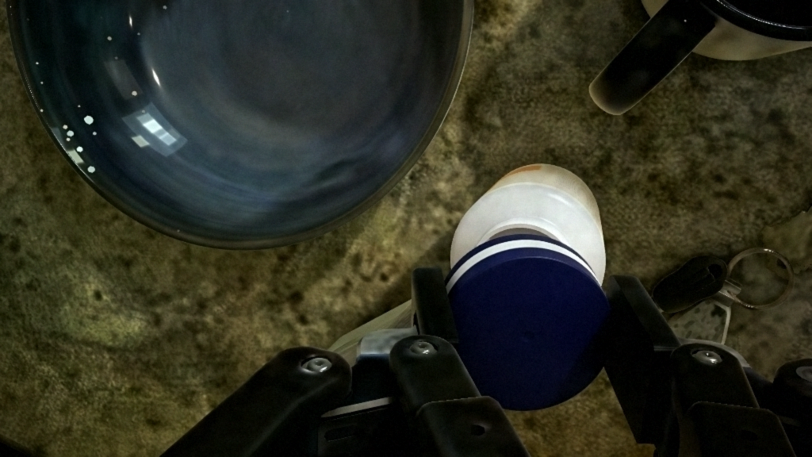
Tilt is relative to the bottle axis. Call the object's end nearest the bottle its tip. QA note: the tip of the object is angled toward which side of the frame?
Left

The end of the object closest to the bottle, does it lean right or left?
It leans left.

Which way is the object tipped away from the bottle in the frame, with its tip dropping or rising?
rising

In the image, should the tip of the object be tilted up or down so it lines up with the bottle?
down

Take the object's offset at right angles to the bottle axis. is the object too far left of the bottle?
no

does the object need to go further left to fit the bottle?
yes

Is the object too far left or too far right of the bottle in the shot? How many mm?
Right, 2.9 mm

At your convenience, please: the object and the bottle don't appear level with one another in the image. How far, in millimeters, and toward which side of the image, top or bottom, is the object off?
Toward the top, 1.0 mm

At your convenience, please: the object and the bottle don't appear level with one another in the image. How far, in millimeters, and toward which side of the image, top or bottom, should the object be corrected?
Toward the bottom, 1.0 mm

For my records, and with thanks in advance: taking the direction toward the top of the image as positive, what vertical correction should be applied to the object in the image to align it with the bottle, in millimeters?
-1.0 mm
